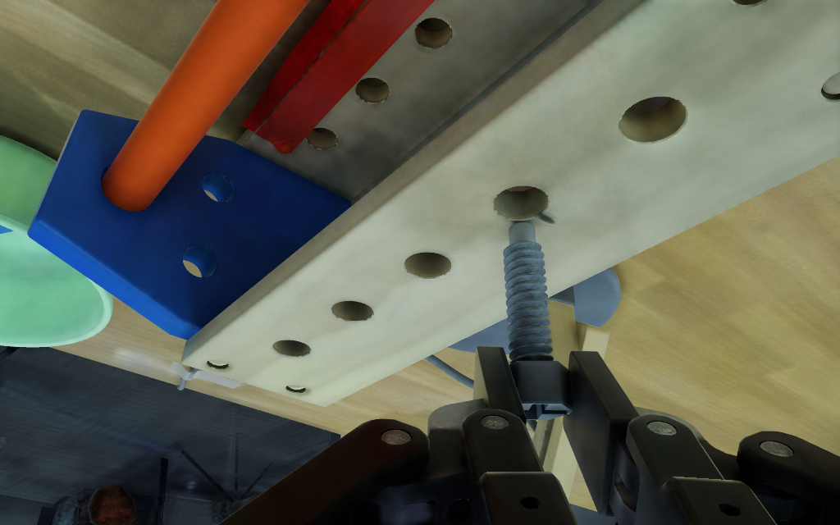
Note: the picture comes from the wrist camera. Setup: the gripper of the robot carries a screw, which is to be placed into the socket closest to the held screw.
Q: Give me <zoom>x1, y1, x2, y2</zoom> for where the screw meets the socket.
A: <zoom>400, 160, 620, 380</zoom>
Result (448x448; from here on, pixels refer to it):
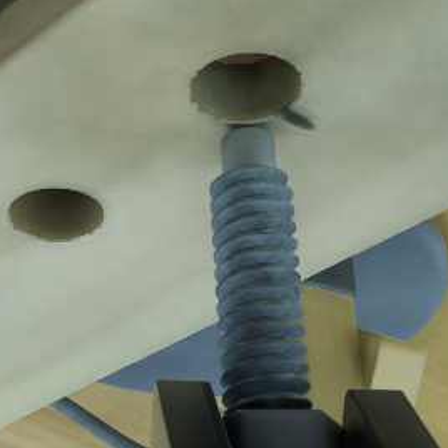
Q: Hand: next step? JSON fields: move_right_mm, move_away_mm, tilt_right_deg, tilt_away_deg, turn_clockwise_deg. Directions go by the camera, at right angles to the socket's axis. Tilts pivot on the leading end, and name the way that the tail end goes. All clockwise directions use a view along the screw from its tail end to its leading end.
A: {"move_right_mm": 0.3, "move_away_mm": -9.2, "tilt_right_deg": 0, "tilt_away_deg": -7, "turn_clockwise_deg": 0}
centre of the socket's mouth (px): [246, 89]
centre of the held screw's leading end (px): [246, 138]
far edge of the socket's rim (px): [248, 122]
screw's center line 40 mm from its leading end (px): [268, 422]
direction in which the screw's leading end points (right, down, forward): [0.00, -0.90, 0.44]
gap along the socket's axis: 1.2 mm
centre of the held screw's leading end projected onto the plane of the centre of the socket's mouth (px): [246, 131]
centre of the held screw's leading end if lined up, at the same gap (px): [246, 96]
